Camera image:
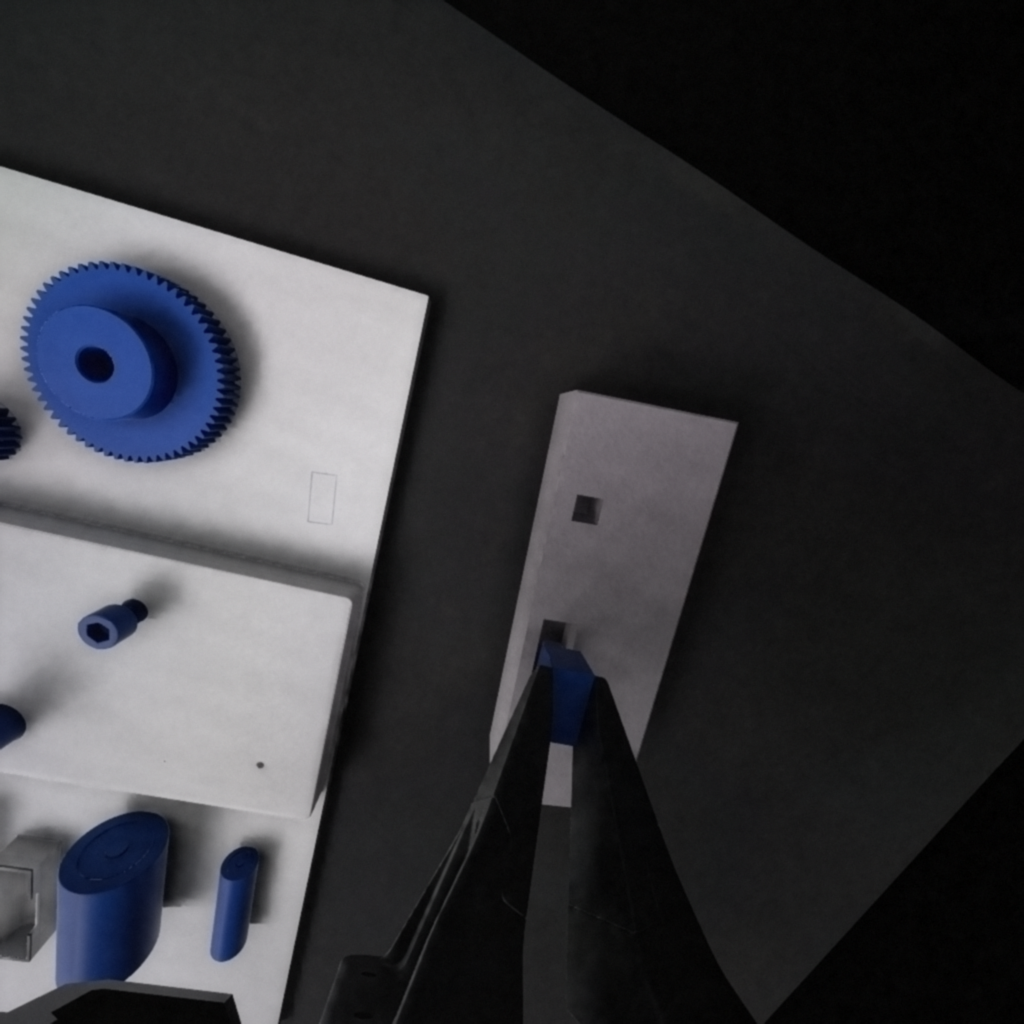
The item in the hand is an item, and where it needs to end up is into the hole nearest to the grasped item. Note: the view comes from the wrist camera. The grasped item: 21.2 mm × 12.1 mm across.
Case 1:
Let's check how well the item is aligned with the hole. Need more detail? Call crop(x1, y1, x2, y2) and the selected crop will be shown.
crop(460, 590, 660, 790)
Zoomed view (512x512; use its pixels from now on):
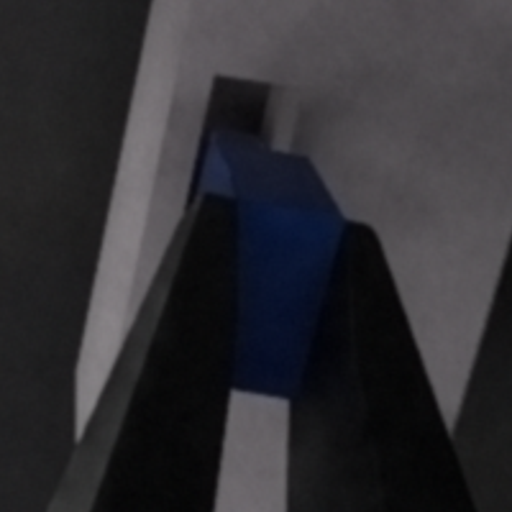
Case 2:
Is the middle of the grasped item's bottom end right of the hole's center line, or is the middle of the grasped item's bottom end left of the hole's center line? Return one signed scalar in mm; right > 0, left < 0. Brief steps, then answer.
Leading end at [227, 193], hole at [243, 151]
Gap along the axis ≈ 8.3 mm
Pushed straight in, it lands at [219, 158]
Its miss has a component of 25.0 px left
Scale that way ≈ 7.12 px/mm
Offset = 25.0 / 7.12 = 3.5 mm
Answer: -3.5
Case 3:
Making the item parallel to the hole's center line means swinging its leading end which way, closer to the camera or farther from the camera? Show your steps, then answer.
If it were straight, the item would be seen about 34° from end-on
It's seen about 26° from end-on
Its back end leans 34 - 26 = 8° closer to the camera, so its leading end points farther from the camera
Answer: closer
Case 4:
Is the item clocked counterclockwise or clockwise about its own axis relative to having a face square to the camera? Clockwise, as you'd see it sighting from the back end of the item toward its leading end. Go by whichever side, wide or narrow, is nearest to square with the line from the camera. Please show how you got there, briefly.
Across its leading end, its midline runs from [198, 187] to [256, 198]
Square to the camera, that would run from [199, 205] to [255, 181]
So it's rolled about 35° clockwise
Answer: clockwise
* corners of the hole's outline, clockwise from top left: [214, 74], [304, 87], [270, 225], [183, 213]
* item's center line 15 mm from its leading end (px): [249, 248]
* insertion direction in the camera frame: [-0.05, -0.23, 0.97]
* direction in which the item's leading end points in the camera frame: [-0.09, -0.07, 0.99]
